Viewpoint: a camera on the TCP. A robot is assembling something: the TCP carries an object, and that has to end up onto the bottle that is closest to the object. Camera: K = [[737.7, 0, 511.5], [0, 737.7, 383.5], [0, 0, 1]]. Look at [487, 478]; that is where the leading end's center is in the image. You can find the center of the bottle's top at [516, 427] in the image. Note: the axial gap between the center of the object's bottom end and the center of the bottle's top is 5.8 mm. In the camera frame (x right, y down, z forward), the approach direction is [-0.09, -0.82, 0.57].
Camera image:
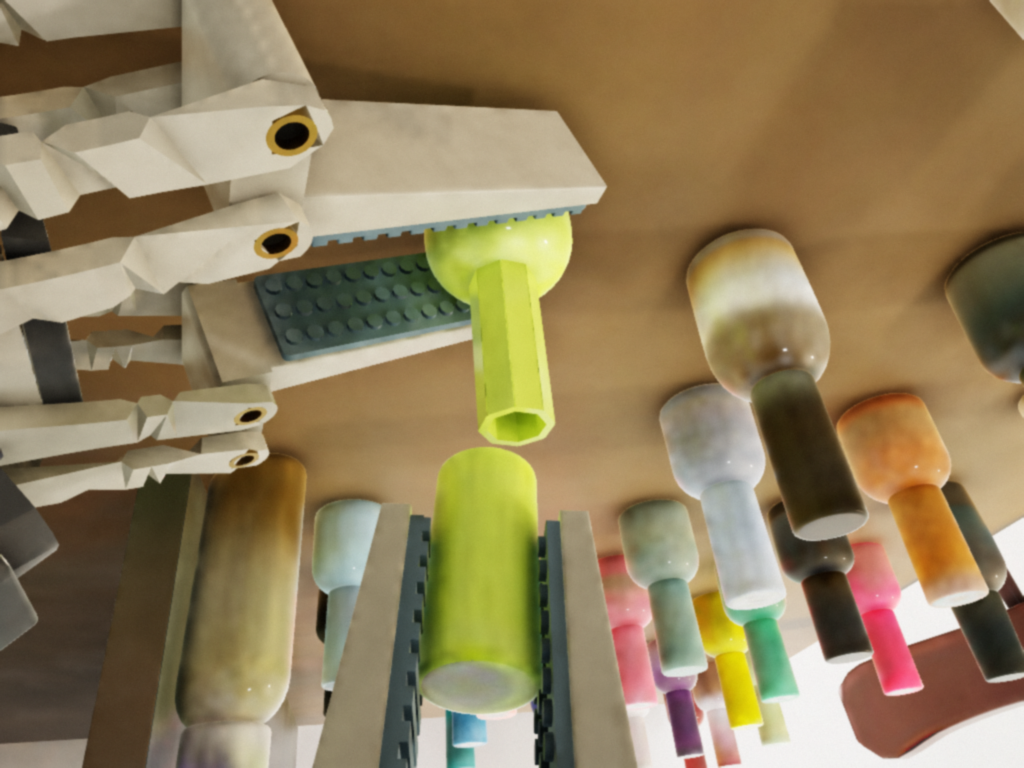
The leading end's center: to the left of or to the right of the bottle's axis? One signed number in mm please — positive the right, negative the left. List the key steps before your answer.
Leading end at [487, 478], bottle at [516, 427]
Gap along the axis ≈ 5.8 mm
Pushed straight on, it lands at [484, 448]
Its miss has a component of 33.7 px to the left
Scale that way ≈ 5.85 px/mm
Offset = 33.7 / 5.85 = 5.8 mm
Answer: -5.8
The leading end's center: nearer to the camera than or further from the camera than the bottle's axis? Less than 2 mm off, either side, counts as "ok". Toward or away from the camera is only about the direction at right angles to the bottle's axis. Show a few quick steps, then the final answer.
Leading end at [487, 478], bottle at [516, 427]
Gap along the axis ≈ 5.8 mm
Pushed straight on, it lands at [484, 448]
Its miss has a component of 18.1 px further from the camera
Scale that way ≈ 2.98 px/mm
Offset = 18.1 / 2.98 = 6.1 mm
Answer: further
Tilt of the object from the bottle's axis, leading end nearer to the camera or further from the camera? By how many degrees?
further, 13°
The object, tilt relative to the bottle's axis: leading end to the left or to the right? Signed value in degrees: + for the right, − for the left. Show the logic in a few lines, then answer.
Leading end at [487, 478]
30 mm back along its center line: [480, 642]
If it were straight, that would be at [500, 660]
The difference has a component of 17.2 px to the left
At about 6.99 px/mm, that's 17.2 / 6.99 = 2.5 mm
Its rear end leans asin(2.5 / 30) = 5° that way, so its leading end points to the right
Answer: 5
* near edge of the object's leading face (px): [484, 444]
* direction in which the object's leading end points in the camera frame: [0.01, -0.67, 0.74]
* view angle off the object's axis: 49°
